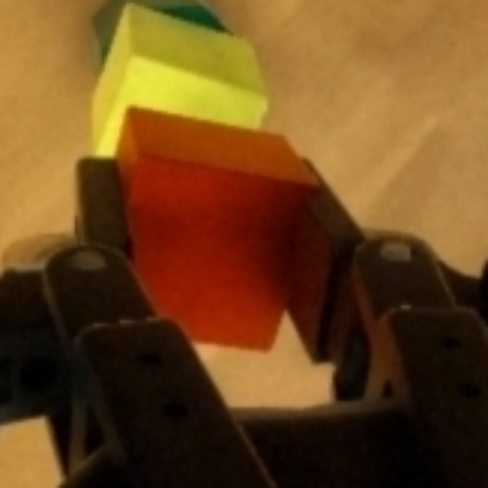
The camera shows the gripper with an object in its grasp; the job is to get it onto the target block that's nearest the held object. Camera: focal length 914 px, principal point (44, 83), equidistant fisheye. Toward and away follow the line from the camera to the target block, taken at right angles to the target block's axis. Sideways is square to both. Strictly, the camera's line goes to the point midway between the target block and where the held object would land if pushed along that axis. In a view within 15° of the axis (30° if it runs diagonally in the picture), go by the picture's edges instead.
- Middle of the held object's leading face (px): (187, 195)
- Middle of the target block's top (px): (181, 132)
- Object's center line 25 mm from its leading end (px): (211, 253)
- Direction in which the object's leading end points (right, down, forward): [-0.02, -0.28, 0.96]
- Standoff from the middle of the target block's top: 0.032 m
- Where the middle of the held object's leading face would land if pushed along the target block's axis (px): (164, 138)
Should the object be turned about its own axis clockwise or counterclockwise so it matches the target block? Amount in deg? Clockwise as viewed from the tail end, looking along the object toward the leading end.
Clockwise, 6°
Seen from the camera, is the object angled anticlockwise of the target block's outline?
Yes
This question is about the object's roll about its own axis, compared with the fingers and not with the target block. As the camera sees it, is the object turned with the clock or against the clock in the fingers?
with
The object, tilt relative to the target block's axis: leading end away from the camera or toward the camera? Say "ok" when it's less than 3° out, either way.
ok
